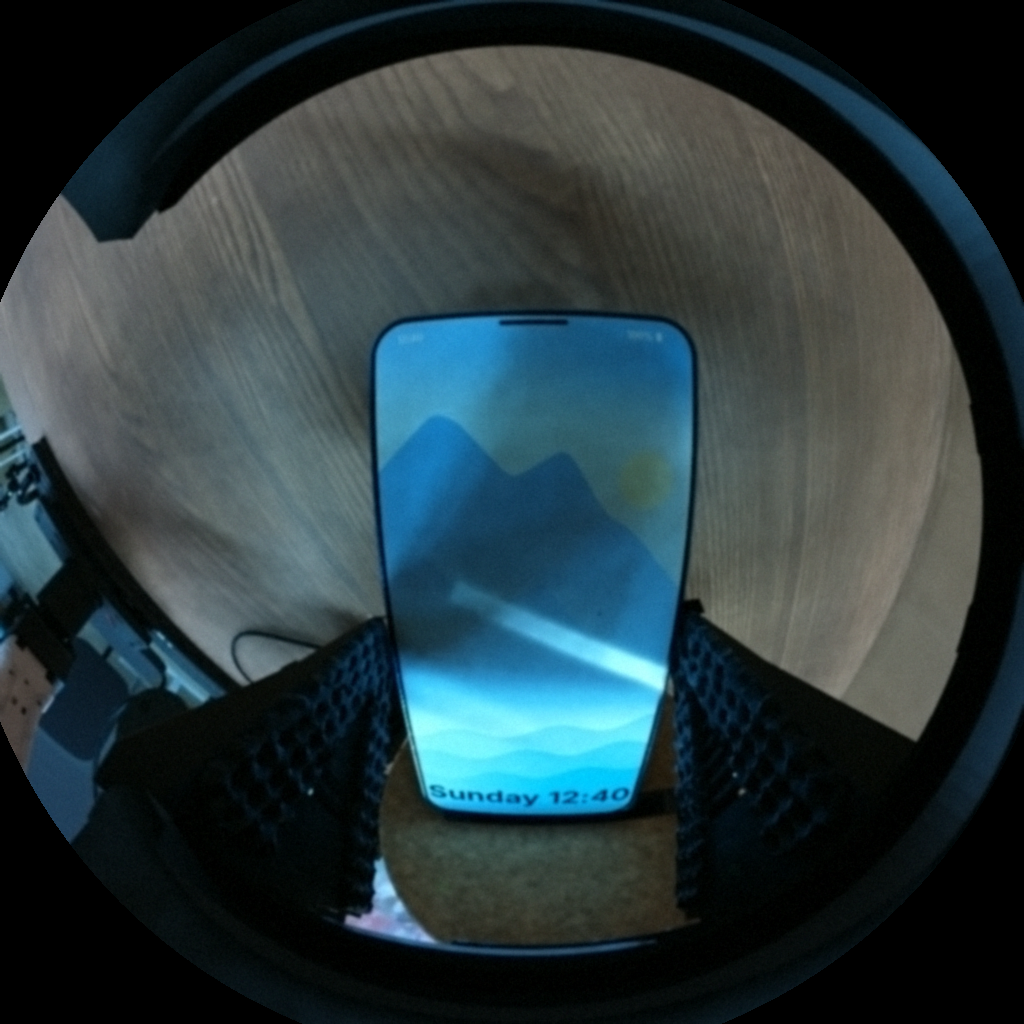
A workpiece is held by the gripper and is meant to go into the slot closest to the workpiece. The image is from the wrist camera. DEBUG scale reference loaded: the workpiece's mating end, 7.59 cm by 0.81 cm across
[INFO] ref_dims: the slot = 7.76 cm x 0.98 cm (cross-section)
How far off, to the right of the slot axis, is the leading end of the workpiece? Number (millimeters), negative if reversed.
-14
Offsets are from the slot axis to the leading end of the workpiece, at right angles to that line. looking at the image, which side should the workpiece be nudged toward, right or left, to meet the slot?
right
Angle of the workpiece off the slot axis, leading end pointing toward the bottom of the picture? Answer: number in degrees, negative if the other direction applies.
22
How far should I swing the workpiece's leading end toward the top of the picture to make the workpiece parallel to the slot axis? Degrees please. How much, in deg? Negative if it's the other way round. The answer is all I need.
22
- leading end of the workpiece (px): [528, 808]
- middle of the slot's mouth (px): [566, 811]
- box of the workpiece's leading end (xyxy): [438, 794, 618, 813]
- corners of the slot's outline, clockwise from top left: [465, 797], [662, 791], [665, 813], [463, 820]
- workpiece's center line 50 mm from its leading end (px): [531, 718]
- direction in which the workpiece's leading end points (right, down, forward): [0.01, 0.98, 0.21]
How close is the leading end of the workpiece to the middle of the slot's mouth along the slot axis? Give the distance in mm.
Can't tell exactly from nearly end-on: roughly 0 to 17 mm. A look from the side would settle it.
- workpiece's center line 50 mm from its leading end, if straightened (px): [531, 773]
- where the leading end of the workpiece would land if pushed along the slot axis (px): [528, 810]
